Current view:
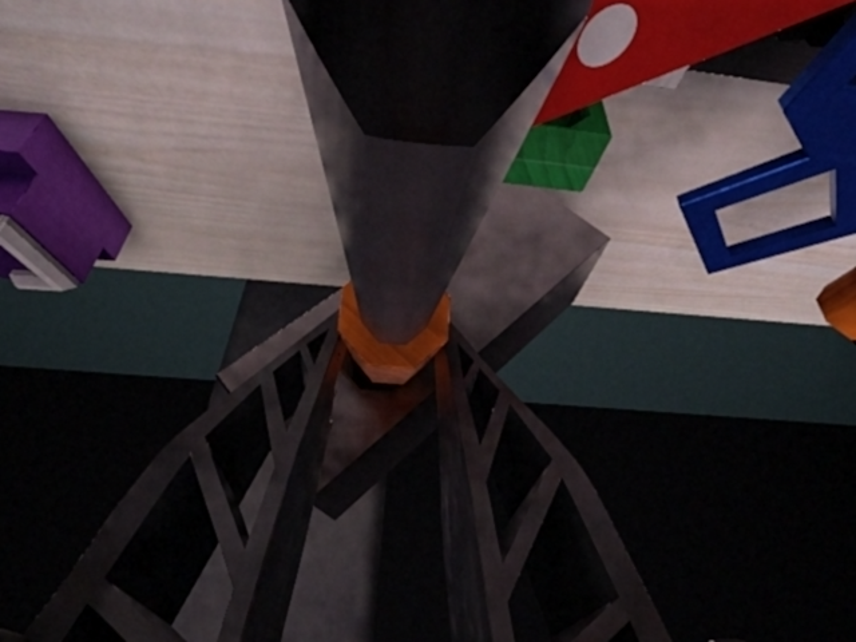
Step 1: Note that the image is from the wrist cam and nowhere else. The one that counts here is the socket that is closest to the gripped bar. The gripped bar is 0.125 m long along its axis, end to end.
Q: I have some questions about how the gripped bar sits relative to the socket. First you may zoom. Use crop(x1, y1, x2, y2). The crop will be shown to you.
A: crop(210, 90, 630, 510)
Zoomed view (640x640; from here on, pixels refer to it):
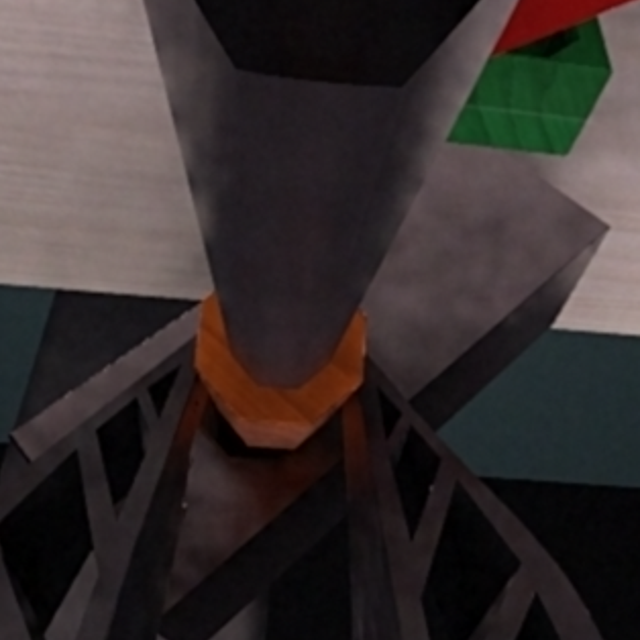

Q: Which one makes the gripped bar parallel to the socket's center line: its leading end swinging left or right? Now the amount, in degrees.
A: Right, 1.2°

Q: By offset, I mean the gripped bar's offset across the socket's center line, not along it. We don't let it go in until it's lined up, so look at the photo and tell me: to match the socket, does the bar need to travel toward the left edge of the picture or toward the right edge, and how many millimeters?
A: Toward the left edge, 3.0 mm

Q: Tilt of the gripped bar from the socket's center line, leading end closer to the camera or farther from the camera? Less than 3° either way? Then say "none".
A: Farther

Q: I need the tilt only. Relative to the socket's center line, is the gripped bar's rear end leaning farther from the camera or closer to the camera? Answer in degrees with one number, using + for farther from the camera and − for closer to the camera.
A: -19.0

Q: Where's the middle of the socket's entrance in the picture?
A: (258, 406)

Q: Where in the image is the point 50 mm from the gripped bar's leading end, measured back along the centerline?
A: (285, 311)

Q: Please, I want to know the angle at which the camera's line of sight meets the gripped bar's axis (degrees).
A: 8.2°

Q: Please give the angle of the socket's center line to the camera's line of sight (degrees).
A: 26.0°

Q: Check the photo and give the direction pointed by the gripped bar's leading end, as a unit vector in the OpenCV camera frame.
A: [-0.10, 0.20, 0.97]

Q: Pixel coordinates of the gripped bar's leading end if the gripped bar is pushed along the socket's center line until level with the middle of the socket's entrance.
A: (276, 404)

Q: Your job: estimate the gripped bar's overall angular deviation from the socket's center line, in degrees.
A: 19.0°
